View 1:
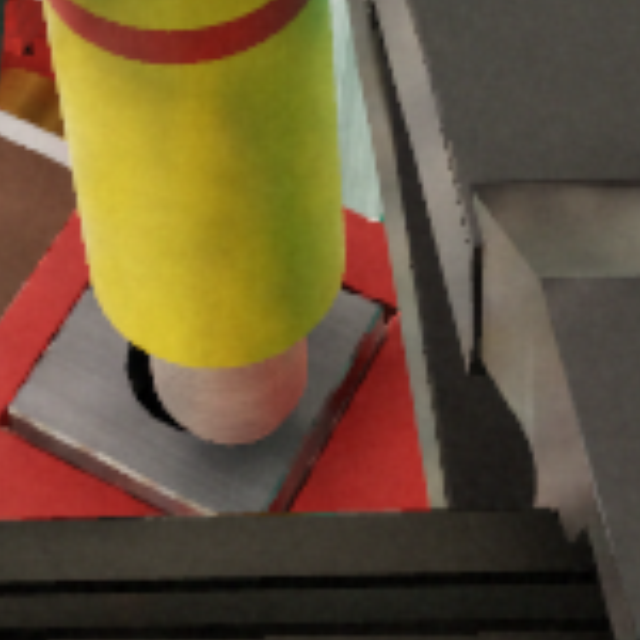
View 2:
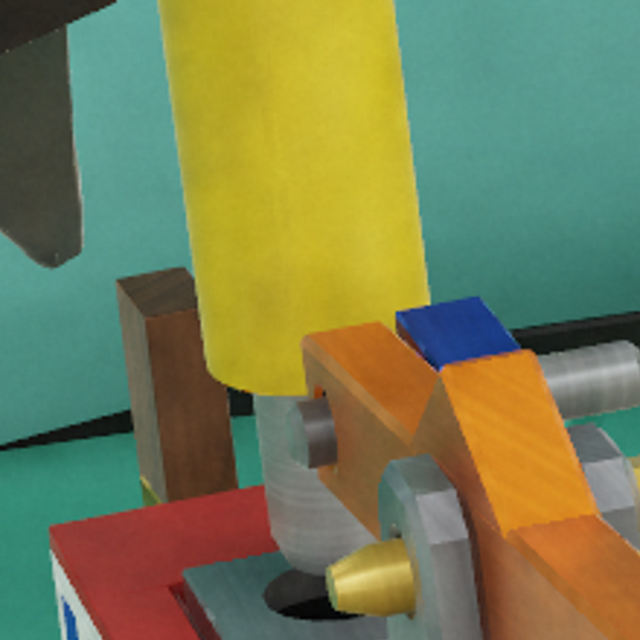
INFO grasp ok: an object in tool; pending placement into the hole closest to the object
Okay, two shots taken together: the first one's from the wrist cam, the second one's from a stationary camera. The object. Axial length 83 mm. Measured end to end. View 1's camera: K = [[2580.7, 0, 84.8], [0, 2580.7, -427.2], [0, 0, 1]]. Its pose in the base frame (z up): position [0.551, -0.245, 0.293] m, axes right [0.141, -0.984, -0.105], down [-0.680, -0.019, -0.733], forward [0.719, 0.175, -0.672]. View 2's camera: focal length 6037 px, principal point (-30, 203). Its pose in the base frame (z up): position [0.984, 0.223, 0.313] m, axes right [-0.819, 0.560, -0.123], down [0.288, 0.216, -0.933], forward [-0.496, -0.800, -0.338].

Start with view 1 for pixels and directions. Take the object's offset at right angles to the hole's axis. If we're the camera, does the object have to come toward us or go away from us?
away from us
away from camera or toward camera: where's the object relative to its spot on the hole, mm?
toward camera, 4 mm
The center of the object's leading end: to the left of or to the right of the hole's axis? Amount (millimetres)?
2 mm right
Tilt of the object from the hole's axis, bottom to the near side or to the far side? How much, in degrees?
1 deg to the near side
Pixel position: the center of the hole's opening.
(205, 360)
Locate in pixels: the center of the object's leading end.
(232, 386)
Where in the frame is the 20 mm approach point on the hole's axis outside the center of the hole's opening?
(188, 240)
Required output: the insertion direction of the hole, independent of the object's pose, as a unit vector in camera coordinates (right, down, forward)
[0.10, 0.73, 0.67]
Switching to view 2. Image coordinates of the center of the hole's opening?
(338, 589)
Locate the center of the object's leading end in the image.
(345, 551)
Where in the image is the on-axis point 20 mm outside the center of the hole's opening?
(316, 398)
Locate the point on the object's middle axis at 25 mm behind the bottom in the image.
(315, 313)
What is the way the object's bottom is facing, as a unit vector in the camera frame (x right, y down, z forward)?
[0.14, 0.93, 0.34]
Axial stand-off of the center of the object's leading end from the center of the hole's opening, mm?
2 mm
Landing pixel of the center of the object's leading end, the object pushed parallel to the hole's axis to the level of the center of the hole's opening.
(348, 569)
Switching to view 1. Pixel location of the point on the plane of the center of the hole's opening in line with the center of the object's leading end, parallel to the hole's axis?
(233, 397)
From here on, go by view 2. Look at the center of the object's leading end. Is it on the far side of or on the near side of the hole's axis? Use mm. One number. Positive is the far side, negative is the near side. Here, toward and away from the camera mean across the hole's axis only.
4
